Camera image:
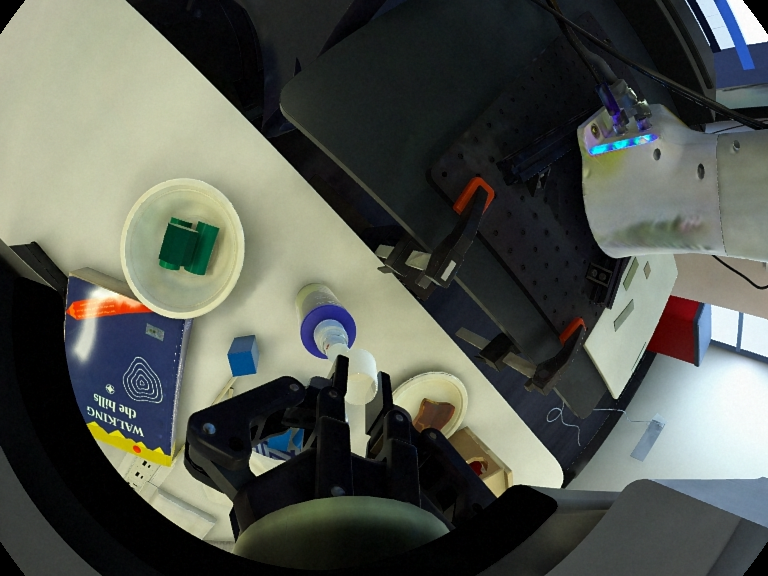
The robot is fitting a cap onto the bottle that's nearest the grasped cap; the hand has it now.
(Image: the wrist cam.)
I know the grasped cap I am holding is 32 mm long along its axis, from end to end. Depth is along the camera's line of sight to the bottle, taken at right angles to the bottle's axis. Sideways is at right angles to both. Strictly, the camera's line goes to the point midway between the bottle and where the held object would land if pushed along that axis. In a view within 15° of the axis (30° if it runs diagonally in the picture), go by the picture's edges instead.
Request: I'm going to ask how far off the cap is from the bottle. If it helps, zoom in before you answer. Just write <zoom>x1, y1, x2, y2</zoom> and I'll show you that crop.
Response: <zoom>300, 300, 400, 400</zoom>
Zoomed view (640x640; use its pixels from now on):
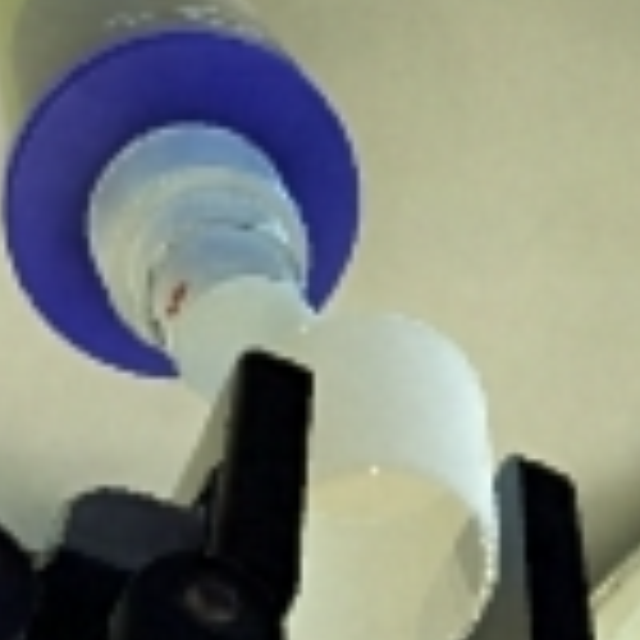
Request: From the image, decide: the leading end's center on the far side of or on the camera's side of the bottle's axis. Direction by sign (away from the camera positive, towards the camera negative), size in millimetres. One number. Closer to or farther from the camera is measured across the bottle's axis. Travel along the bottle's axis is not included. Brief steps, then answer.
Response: Leading end at [365, 421], bottle at [247, 345]
Gap along the axis ≈ 32.7 mm
Pushed straight on, it lands at [303, 311]
Its miss has a component of 6.1 px towards the camera
Scale that way ≈ 7.92 px/mm
Offset = 6.1 / 7.92 = 0.8 mm
So: -0.8
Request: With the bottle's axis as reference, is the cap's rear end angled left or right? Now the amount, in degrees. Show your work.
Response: Leading end at [365, 421]
30 mm back along its center line: [376, 565]
If it were straight, that would be at [440, 553]
The difference has a component of 61.6 px left
At about 11.34 px/mm, that's 61.6 / 11.34 = 5.4 mm
Its rear end leans asin(5.4 / 30) = 10° that way, so its leading end points right
So: Left, 10°
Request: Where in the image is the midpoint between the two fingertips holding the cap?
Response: [371, 481]
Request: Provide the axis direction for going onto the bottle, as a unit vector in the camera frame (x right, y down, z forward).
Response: [-0.30, -0.17, 0.94]
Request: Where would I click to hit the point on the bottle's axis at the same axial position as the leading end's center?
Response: [301, 461]
